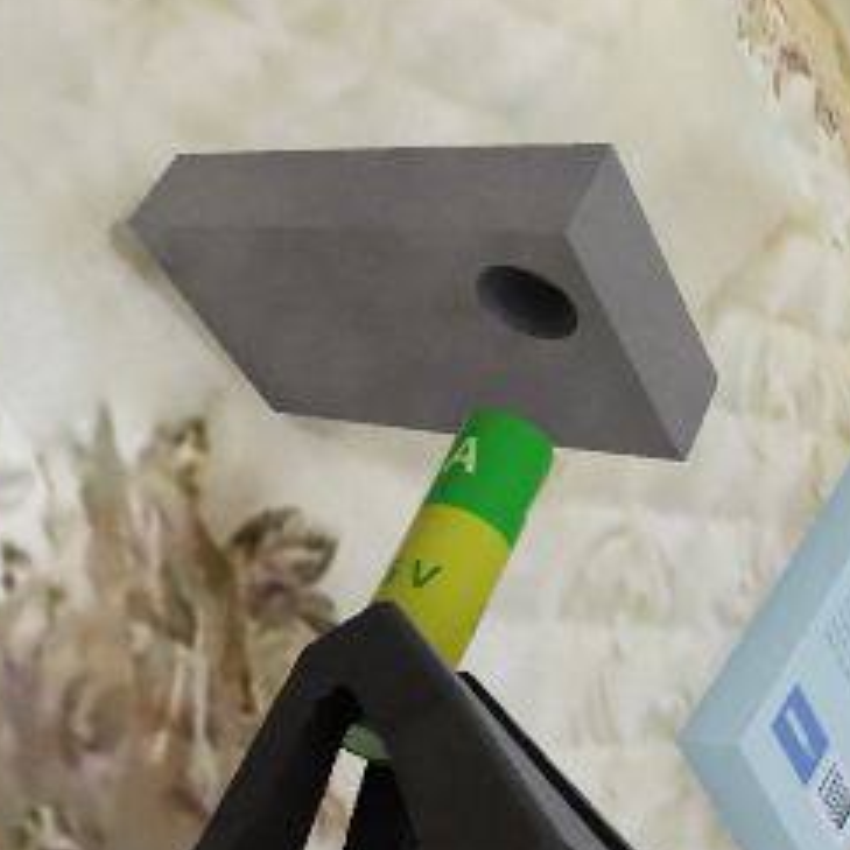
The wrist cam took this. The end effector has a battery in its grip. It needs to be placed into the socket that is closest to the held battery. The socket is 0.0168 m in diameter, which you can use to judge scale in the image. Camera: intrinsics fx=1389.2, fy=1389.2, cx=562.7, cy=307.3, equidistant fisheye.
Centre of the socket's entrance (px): (526, 303)
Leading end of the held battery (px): (511, 436)
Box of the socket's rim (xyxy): [475, 265, 578, 339]
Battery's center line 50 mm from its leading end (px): (362, 737)
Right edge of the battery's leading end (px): (556, 458)
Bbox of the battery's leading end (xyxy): [466, 402, 558, 468]
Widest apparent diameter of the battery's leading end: 99 px
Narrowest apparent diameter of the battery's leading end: 55 px
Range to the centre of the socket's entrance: 21.0 cm
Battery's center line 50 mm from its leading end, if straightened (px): (357, 748)
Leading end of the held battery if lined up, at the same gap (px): (465, 421)
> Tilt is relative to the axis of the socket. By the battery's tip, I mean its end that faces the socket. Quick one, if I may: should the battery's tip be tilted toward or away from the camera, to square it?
Toward
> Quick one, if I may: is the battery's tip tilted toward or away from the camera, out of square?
Away
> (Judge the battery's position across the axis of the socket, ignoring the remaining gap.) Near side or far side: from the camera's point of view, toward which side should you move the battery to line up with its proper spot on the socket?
Far side
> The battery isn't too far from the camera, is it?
No, it isn't.
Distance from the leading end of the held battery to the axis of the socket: 7.3 mm
